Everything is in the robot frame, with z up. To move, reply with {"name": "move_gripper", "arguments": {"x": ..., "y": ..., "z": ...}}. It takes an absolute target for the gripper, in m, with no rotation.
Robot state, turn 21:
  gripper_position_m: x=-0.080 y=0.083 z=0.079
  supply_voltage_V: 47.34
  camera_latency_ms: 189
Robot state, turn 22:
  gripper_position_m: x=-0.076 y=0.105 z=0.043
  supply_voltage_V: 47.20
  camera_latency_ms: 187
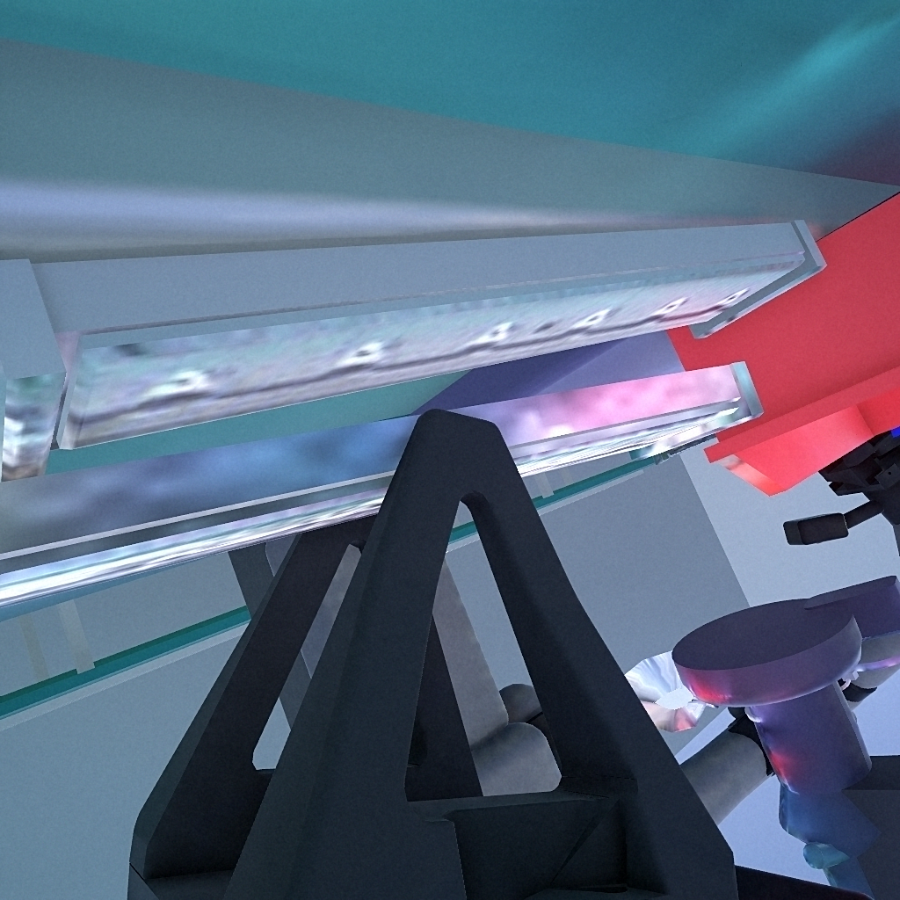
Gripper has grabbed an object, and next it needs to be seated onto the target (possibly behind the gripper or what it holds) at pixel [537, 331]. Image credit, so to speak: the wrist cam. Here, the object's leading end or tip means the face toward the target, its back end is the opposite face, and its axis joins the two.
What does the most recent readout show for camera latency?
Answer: 187 ms
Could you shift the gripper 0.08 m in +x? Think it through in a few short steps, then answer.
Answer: Now at x=-0.076 y=0.105 z=0.043
Move by x=0.080 y=0.000 z=0.000
x: -0.076 + 0.080 = 0.004
y: 0.105 + 0.000 = 0.105
z: 0.043 + 0.000 = 0.043
Answer: {"name": "move_gripper", "arguments": {"x": 0.004, "y": 0.105, "z": 0.043}}
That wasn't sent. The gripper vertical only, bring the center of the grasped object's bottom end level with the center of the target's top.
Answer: {"name": "move_gripper", "arguments": {"x": -0.076, "y": 0.105, "z": 0.033}}
